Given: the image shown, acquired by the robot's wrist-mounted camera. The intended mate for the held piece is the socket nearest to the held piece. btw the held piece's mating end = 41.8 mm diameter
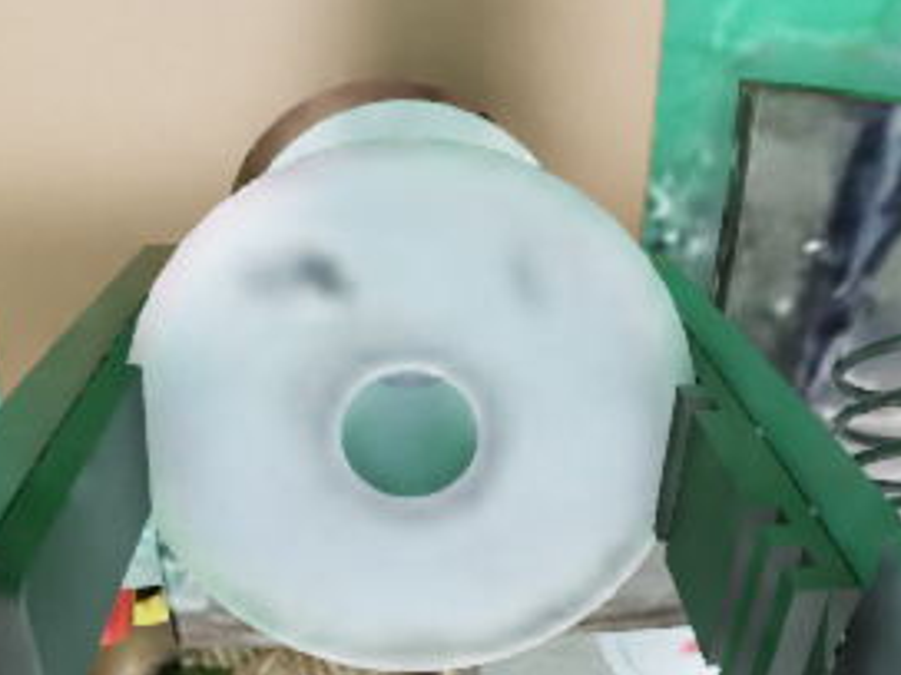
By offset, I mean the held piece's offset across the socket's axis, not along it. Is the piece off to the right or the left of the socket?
It's off to the right.

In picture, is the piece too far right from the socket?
Yes

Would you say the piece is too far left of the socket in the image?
No

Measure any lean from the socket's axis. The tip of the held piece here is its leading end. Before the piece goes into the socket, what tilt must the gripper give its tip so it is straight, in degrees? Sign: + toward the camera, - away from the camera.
+11°
